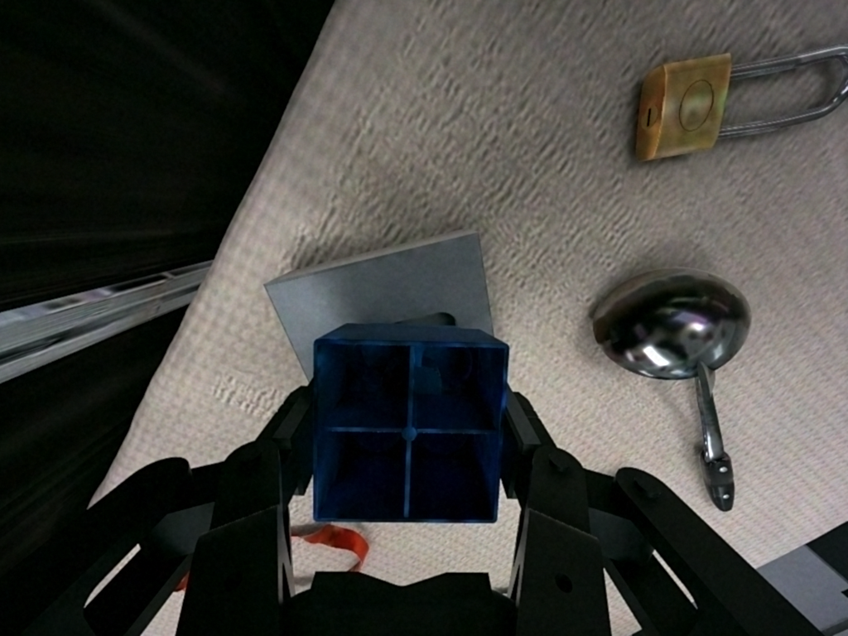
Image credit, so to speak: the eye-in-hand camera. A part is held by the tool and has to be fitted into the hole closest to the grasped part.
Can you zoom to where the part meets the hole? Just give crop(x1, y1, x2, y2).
crop(290, 280, 590, 580)
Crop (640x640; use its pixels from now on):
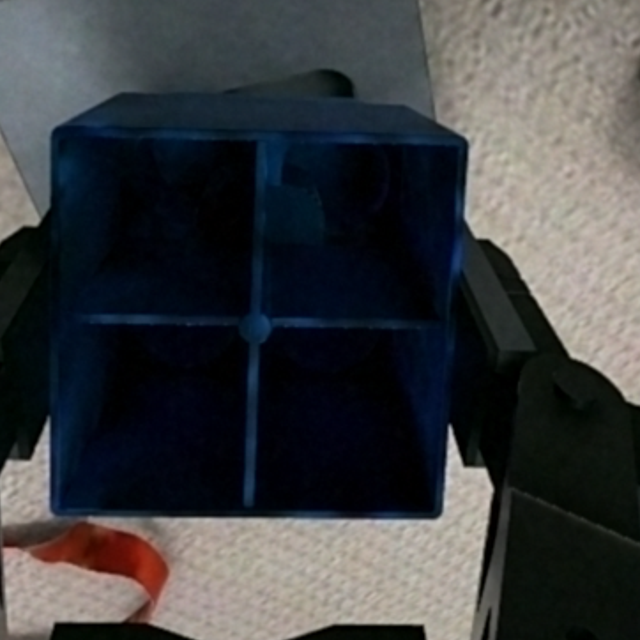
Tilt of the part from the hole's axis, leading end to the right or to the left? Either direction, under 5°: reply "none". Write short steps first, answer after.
Leading end at (260, 214)
50 mm back along its center line: (255, 312)
If it were straight, that would be at (257, 384)
The difference has a component of 2.9 px to the left
At about 5.97 px/mm, that's 2.9 / 5.97 = 0.5 mm
Its tail end leans asin(0.5 / 50) = 1° that way, so its leading end points to the right
So: none
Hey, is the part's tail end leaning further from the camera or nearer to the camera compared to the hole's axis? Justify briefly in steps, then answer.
Leading end at (260, 214)
50 mm back along its center line: (255, 312)
If it were straight, that would be at (257, 384)
The difference has a component of 63.1 px nearer to the camera
At about 4.54 px/mm, that's 63.1 / 4.54 = 13.9 mm
Its tail end leans asin(13.9 / 50) = 16° that way, so its leading end points further from the camera
So: Nearer
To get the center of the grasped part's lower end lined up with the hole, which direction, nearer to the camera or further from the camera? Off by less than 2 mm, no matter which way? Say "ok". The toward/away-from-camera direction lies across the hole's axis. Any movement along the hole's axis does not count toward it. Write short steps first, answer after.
Leading end at (260, 214), hole at (262, 192)
Gap along the axis ≈ 10.0 mm
Pushed straight in, it lands at (261, 193)
Its miss has a component of 0.4 px further from the camera
Scale that way ≈ 3.23 px/mm
Offset = 0.4 / 3.23 = 0.1 mm
So: ok
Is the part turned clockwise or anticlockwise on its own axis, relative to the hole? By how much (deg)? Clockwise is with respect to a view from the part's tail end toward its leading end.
Clockwise, 16°
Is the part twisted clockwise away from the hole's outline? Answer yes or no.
Yes
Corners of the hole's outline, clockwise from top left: (115, 115), (351, 61), (391, 261), (186, 303)
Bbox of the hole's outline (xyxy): [115, 61, 391, 303]
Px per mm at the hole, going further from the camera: 3.2
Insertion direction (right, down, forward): [-0.03, -0.37, 0.93]
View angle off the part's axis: 18°
